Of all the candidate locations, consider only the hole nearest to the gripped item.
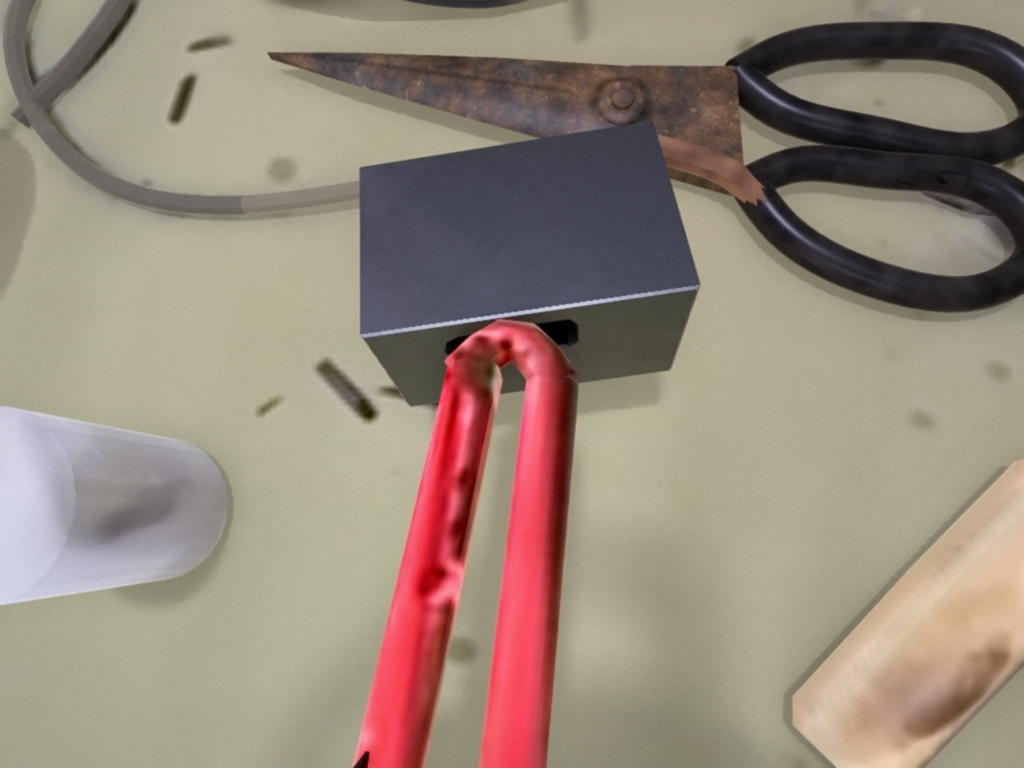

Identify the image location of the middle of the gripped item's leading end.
x=517, y=323
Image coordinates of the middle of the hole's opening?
x=511, y=342
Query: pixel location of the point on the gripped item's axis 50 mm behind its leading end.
x=462, y=650
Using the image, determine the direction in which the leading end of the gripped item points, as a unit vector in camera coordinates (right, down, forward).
[0.15, -0.92, 0.37]
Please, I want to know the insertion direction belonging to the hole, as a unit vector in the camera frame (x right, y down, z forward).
[-0.11, -0.90, 0.41]
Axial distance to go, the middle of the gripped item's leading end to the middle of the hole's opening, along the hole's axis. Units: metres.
0.0014 m
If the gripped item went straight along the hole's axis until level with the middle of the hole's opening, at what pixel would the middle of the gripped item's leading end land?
x=516, y=315
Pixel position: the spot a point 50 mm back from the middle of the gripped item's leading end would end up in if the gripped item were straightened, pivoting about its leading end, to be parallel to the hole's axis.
x=560, y=652
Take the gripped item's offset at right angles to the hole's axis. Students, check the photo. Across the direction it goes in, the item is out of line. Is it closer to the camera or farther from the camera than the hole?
Closer
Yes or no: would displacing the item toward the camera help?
No
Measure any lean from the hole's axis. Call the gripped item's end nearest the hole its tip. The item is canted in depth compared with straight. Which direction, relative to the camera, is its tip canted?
Toward the camera
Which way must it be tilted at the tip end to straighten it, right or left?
left
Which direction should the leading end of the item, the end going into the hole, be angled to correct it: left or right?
left
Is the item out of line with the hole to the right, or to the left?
right
